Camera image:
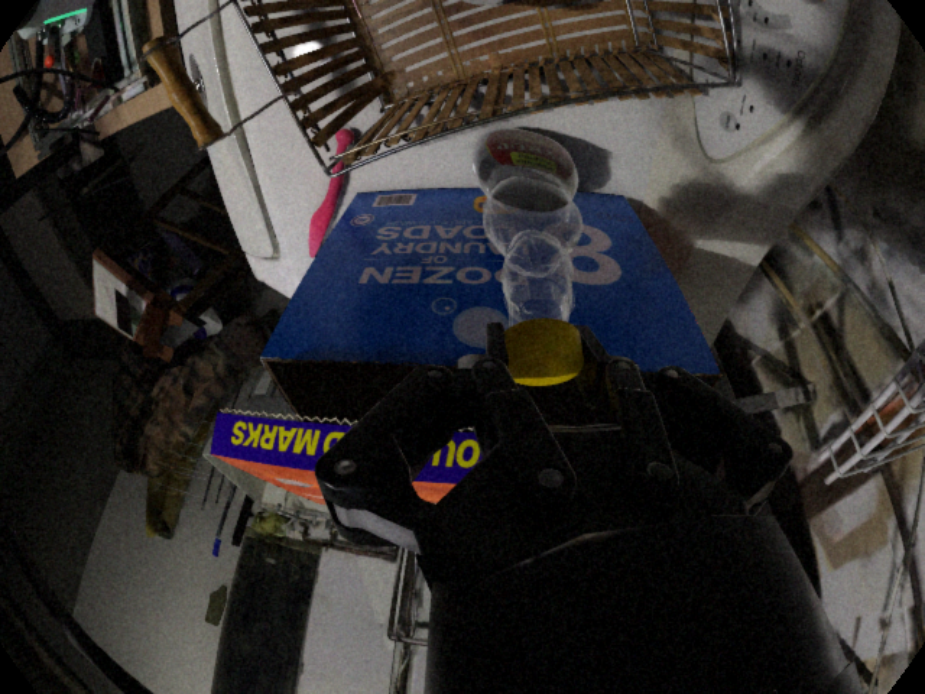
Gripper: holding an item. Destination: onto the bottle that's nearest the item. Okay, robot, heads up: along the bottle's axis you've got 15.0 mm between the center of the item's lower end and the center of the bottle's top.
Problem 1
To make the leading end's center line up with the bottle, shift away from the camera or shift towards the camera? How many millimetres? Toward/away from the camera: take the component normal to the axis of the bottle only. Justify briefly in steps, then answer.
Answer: Leading end at (540, 339), bottle at (539, 320)
Gap along the axis ≈ 15.0 mm
Pushed straight on, it lands at (538, 315)
Its miss has a component of 4.7 px towards the camera
Scale that way ≈ 1.56 px/mm
Offset = 4.7 / 1.56 = 3.0 mm
Final answer: 3.0 mm away
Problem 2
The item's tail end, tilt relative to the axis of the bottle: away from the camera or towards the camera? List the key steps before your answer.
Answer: If it were straight, the item would be seen about 46° from end-on
It's seen about 60° from end-on
Its tail end leans 60 - 46 = 14° away from the camera, so its leading end points towards the camera
Final answer: Away
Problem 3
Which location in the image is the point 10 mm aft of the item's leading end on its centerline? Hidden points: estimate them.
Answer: (542, 359)
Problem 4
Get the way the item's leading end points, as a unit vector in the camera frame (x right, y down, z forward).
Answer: [0.01, -0.87, 0.49]
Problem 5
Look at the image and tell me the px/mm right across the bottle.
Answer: 2.1
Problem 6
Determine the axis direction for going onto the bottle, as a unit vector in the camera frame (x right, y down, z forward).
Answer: [0.08, -0.74, 0.67]
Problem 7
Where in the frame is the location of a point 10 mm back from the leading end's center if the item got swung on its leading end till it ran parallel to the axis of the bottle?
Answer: (541, 356)
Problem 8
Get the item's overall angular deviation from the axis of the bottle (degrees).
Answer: 14
